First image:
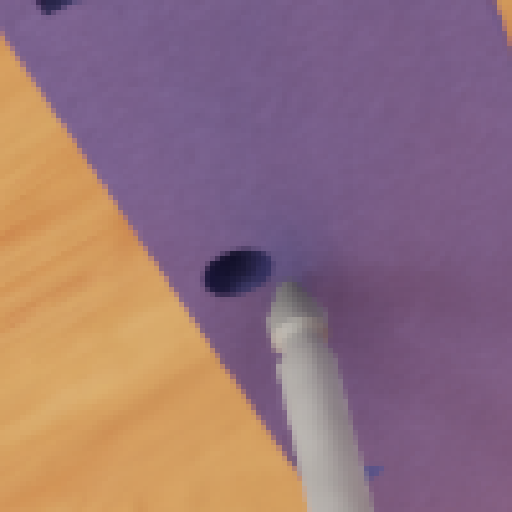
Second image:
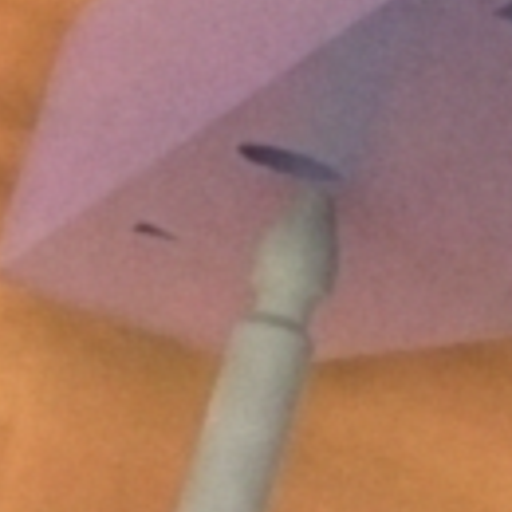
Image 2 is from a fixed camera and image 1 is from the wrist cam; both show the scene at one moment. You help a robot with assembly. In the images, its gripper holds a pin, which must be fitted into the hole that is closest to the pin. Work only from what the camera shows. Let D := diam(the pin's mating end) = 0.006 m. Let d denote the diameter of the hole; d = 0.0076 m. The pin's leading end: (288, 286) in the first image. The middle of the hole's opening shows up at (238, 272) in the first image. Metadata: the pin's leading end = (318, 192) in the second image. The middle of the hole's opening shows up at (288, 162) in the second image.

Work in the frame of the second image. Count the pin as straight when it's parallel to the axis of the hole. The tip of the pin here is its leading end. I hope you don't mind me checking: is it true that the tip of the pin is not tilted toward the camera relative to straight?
Yes

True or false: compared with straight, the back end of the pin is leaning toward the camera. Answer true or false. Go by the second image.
true

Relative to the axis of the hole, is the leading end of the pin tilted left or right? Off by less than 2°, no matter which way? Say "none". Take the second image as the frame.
none

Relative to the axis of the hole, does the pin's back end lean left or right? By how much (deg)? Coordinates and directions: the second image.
0°

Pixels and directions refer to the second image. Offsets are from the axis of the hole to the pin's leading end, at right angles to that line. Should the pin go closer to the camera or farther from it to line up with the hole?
Closer

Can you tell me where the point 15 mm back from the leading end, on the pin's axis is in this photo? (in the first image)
(312, 389)

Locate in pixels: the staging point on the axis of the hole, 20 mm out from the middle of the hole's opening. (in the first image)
(281, 427)

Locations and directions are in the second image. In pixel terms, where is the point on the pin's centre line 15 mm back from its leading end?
(261, 381)

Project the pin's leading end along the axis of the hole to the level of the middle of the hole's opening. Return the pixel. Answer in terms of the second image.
(319, 190)

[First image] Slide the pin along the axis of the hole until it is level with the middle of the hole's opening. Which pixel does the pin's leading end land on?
(288, 284)

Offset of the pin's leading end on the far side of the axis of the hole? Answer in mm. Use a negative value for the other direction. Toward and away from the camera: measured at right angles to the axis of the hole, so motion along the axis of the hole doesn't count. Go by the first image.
4.4
